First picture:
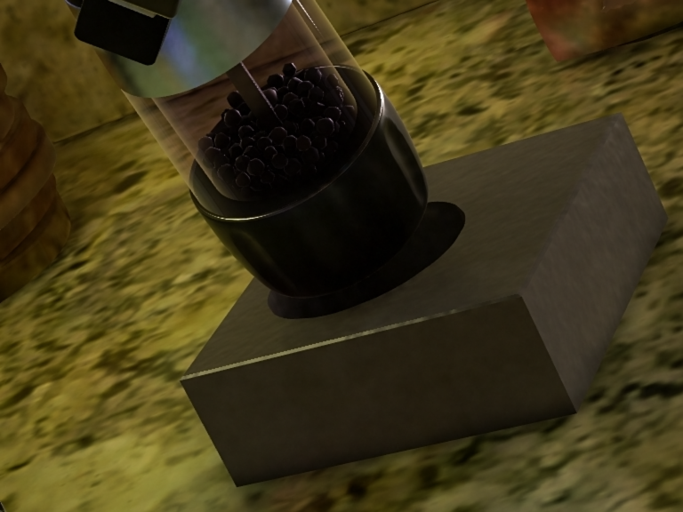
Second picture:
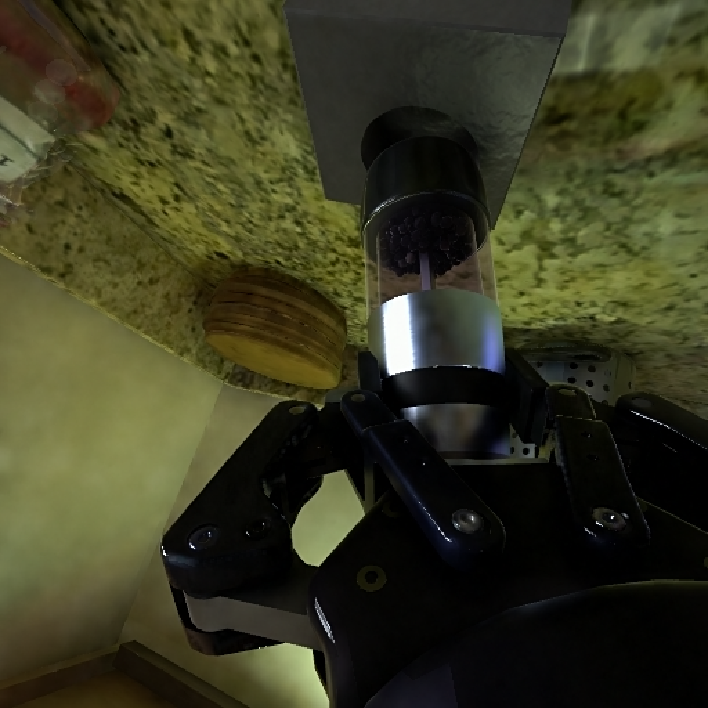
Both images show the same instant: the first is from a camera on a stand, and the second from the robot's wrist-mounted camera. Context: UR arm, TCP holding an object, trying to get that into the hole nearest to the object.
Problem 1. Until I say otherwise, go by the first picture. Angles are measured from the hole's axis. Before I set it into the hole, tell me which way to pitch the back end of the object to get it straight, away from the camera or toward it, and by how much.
Away from the camera by 16°

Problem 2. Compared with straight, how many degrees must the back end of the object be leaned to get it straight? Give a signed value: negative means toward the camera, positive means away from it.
+16°

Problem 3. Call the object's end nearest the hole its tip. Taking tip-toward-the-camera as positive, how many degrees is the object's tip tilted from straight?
-16 degrees

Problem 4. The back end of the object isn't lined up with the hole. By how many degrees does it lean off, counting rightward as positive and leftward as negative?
-7°

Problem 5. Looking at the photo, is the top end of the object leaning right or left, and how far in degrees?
Left, 7°

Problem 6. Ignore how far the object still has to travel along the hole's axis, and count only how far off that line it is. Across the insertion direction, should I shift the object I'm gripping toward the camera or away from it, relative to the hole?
I should shift it away from the camera.

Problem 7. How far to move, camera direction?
3.1 mm away from the camera.

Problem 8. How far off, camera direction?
3.1 mm too close to the camera.

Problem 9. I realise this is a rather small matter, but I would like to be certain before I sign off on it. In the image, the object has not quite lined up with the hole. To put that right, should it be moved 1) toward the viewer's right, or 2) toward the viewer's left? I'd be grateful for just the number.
1

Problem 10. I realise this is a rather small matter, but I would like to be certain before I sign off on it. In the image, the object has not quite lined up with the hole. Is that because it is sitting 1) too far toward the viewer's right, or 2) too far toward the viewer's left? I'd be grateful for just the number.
2

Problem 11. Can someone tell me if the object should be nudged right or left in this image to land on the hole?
It should be nudged right.
